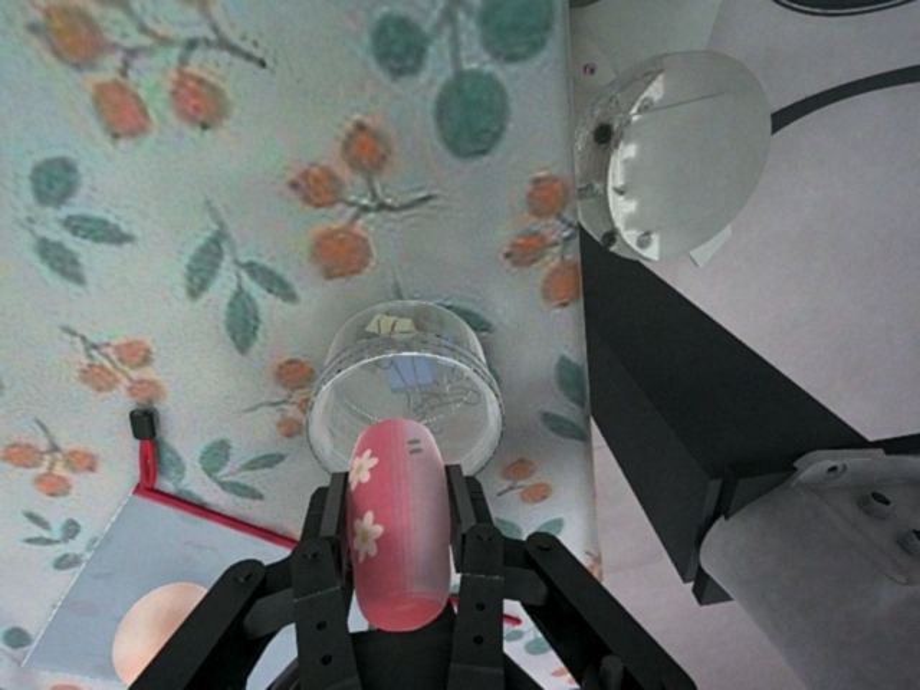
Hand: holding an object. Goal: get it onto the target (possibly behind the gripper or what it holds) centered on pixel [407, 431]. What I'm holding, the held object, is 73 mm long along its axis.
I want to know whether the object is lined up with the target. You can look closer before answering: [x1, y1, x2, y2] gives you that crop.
[50, 150, 590, 690]
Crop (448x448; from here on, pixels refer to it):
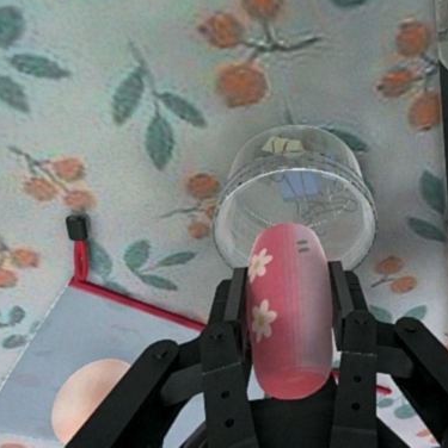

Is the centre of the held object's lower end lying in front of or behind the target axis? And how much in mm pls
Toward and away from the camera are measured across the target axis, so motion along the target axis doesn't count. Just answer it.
In front, 5.6 mm

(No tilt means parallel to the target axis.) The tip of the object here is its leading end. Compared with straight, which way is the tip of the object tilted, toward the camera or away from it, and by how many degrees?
Toward the camera, 11°

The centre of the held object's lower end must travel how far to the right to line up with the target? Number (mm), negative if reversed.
5.8

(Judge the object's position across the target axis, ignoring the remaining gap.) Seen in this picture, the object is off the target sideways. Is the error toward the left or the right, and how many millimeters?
Toward the left, 5.8 mm

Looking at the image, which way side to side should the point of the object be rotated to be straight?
Right

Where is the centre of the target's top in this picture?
(296, 234)

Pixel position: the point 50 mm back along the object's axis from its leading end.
(292, 336)

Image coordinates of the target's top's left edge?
(212, 235)

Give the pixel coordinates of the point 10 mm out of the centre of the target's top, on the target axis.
(297, 246)

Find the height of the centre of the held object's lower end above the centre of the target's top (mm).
13.1 mm

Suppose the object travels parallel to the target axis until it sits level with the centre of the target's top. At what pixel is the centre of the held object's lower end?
(286, 226)

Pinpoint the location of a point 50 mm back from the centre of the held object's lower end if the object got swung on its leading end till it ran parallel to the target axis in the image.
(284, 325)
